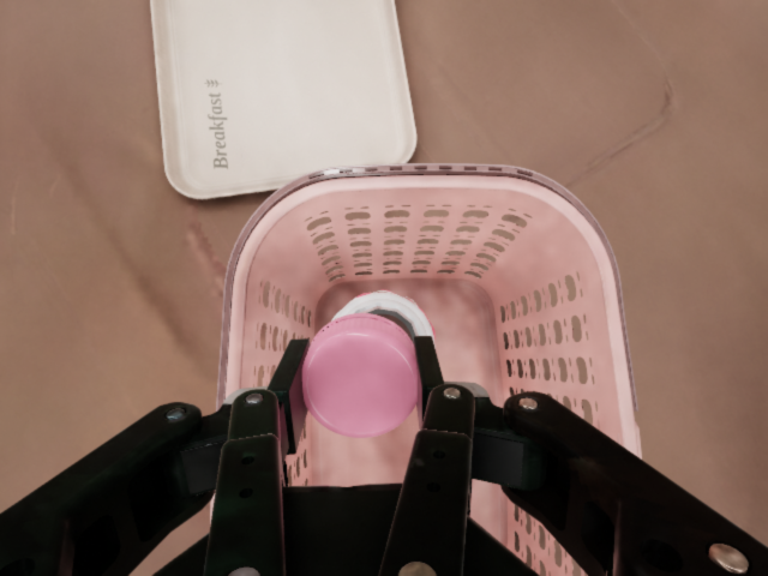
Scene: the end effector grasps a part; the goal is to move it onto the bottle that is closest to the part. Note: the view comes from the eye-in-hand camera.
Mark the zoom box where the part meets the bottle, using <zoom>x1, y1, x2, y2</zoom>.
<zoom>240, 240, 450, 450</zoom>
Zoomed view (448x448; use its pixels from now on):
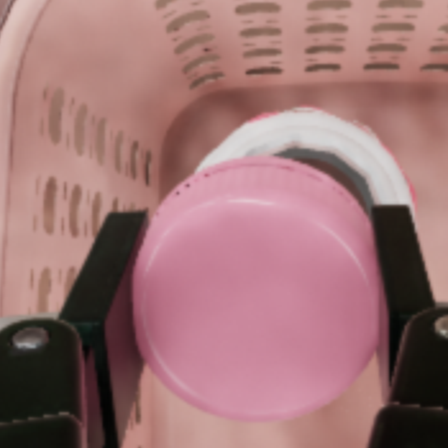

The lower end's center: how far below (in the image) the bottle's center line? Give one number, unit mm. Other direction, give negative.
8

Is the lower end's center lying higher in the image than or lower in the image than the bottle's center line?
Lower

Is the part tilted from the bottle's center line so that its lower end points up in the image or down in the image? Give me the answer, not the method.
Up

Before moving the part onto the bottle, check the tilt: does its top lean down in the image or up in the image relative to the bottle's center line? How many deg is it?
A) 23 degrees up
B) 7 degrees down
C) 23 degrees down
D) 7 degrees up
C

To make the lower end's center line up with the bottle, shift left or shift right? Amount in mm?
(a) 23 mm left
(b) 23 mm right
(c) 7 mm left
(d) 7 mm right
d

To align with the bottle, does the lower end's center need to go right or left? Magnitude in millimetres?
7 mm right
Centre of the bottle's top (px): [301, 224]
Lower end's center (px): [260, 269]
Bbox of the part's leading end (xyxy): [141, 156, 380, 374]
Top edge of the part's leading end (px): [259, 156]
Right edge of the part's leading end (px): [380, 269]
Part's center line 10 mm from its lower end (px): [258, 296]
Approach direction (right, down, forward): [-0.01, 0.14, 0.99]
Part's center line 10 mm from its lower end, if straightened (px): [258, 271]
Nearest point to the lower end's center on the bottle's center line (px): [301, 223]
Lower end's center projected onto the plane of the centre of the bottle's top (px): [265, 265]
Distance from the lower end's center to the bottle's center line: 10 mm
